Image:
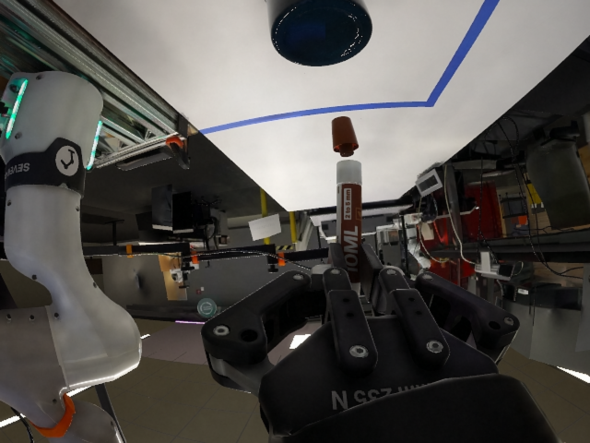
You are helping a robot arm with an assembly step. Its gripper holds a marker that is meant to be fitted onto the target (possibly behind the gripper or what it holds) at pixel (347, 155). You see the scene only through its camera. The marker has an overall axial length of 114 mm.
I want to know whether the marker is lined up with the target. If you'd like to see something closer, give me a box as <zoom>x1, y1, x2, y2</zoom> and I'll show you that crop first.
<zoom>300, 140, 400, 240</zoom>
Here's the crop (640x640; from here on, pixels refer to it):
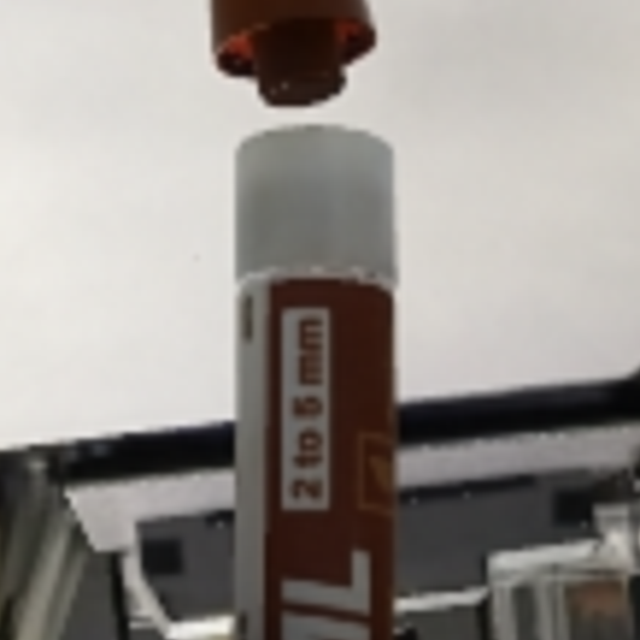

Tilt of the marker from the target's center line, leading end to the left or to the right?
right

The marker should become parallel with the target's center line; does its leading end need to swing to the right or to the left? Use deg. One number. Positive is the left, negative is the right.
8

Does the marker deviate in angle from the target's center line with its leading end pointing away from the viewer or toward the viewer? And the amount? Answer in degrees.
away, 3°

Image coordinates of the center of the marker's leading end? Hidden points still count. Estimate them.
(314, 152)

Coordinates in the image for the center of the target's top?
(303, 95)

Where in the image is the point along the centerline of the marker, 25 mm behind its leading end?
(316, 373)

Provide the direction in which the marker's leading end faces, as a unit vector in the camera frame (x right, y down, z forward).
[0.04, -0.99, 0.13]

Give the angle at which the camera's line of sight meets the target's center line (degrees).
70°

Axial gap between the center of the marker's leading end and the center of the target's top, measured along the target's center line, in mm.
7 mm

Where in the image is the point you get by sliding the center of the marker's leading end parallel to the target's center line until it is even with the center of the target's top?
(304, 93)
